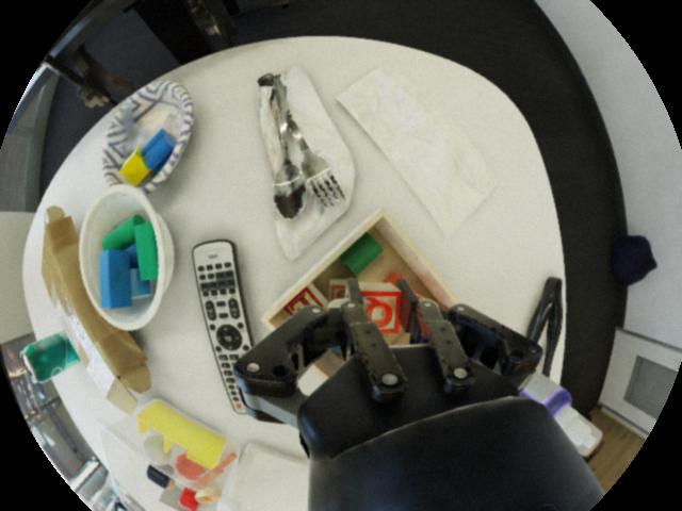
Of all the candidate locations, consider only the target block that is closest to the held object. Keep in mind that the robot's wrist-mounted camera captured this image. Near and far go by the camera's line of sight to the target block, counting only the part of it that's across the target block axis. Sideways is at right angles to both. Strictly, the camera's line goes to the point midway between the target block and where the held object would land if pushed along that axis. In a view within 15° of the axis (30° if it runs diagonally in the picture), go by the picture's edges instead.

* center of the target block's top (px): (346, 300)
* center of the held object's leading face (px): (371, 301)
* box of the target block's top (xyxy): [329, 284, 363, 316]
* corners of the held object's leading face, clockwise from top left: (352, 281), (391, 282), (388, 320), (350, 320)
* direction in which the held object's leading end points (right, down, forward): [-0.05, -0.07, 1.00]
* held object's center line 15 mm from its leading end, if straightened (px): (374, 307)
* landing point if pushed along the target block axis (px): (364, 291)

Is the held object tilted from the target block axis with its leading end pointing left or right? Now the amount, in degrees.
0.0°

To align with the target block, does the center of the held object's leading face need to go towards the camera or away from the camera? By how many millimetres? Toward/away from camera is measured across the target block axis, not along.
0 mm
